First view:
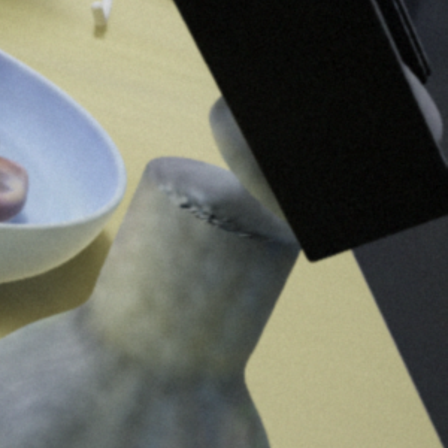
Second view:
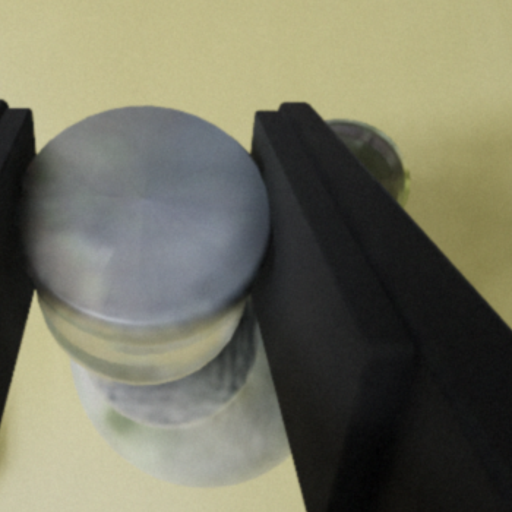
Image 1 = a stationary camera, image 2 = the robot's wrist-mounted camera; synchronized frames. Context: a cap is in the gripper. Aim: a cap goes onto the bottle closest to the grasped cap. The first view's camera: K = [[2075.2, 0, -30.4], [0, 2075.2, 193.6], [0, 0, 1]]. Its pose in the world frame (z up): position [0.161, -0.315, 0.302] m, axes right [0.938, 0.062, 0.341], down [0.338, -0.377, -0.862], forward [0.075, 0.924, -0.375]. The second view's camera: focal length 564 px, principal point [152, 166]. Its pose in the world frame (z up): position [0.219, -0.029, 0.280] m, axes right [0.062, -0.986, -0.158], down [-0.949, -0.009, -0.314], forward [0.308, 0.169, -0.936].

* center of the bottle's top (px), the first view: [226, 199]
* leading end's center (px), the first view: [276, 172]
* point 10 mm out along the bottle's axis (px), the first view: [252, 143]
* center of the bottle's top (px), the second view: [166, 328]
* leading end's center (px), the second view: [142, 281]
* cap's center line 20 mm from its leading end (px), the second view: [144, 209]
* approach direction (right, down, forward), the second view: [0.16, 0.31, 0.94]
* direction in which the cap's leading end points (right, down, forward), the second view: [-0.02, 0.57, 0.82]
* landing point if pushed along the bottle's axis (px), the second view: [149, 286]
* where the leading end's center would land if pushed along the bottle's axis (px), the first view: [261, 205]

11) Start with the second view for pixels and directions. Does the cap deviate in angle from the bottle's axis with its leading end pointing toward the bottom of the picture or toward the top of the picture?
down

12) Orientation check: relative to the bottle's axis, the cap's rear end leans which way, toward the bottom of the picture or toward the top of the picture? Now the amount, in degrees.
up, 16°

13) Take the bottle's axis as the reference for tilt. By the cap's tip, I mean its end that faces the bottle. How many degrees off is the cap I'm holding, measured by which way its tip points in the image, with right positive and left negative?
-10°

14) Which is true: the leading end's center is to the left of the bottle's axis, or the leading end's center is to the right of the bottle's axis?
left

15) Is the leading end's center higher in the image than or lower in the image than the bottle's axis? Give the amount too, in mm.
higher, 6.2 mm

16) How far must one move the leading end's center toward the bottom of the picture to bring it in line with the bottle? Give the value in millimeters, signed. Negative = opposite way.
6.2

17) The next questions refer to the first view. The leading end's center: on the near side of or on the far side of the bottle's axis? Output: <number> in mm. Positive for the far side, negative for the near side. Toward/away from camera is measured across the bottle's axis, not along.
4.2

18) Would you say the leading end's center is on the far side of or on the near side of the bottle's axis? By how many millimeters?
far side, 4.2 mm
